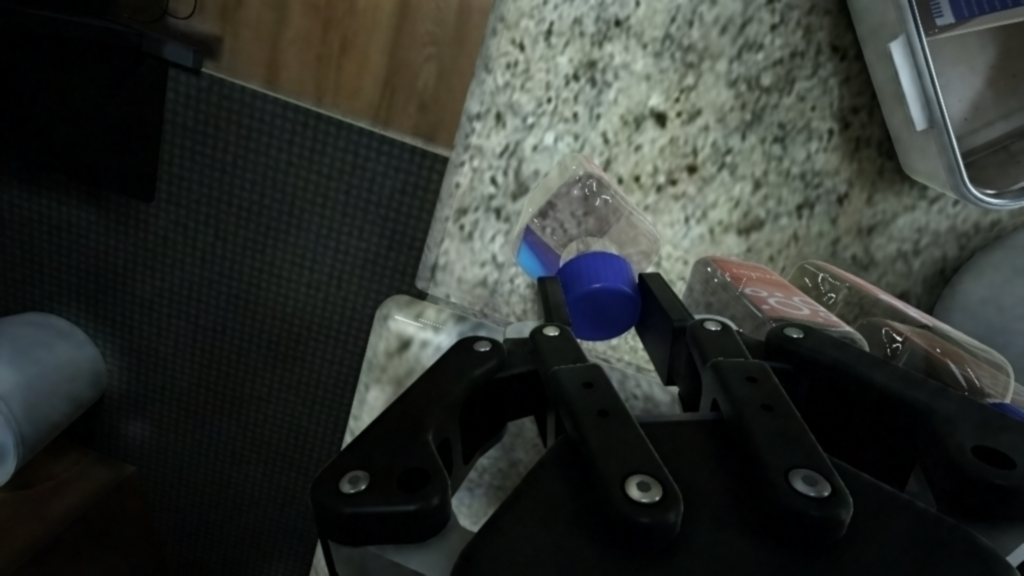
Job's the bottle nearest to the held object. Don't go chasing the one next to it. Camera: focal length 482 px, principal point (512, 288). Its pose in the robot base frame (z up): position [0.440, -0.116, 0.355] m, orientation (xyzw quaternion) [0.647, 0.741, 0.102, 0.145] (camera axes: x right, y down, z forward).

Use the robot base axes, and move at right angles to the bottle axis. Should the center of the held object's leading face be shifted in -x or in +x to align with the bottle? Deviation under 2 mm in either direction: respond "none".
+x
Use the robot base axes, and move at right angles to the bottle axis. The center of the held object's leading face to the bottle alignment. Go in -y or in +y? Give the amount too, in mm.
+y, 1.0 mm
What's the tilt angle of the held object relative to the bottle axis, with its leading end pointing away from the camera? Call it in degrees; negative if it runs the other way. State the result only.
-25
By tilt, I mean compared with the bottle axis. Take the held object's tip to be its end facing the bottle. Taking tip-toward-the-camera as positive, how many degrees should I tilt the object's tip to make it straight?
-25 degrees
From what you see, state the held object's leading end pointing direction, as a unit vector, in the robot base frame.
[-0.40, -0.15, -0.91]
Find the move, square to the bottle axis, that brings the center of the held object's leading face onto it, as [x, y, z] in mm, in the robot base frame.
[2.5, 1.0, 0.0]
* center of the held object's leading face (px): (593, 283)
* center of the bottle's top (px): (592, 280)
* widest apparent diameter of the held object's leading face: 83 px
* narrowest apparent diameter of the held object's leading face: 58 px
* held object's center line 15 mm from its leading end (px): (599, 312)
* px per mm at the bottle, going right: 2.6
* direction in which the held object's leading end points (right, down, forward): [-0.03, -0.70, 0.72]
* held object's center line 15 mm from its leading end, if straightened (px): (596, 297)
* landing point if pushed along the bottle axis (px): (591, 274)
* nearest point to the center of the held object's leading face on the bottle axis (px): (594, 289)
